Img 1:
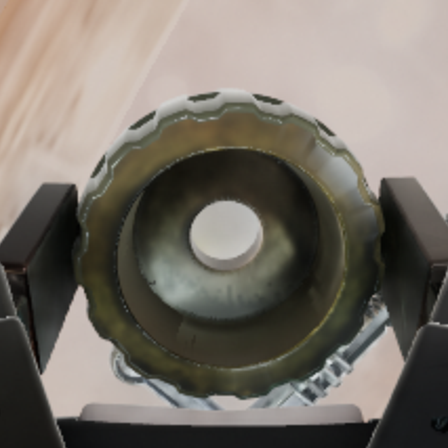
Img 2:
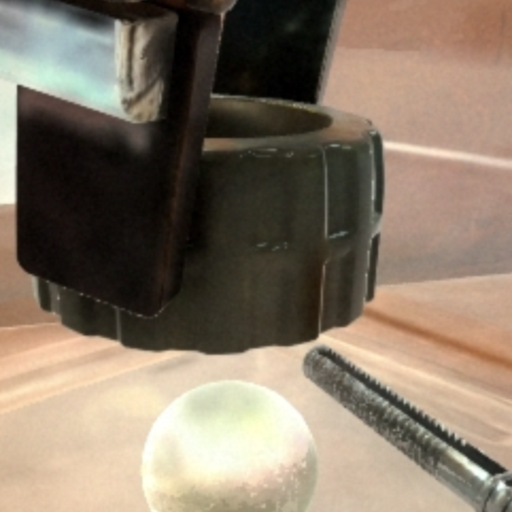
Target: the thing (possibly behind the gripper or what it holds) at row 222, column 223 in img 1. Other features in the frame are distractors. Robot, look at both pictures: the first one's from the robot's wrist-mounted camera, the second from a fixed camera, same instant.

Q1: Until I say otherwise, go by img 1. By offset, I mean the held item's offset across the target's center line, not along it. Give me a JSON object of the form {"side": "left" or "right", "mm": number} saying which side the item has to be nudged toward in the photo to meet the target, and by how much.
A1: {"side": "right", "mm": 1.1}
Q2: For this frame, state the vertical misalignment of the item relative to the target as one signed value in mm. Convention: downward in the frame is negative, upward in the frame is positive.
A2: +4.9 mm
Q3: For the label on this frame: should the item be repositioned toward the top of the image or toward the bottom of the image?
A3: Bottom
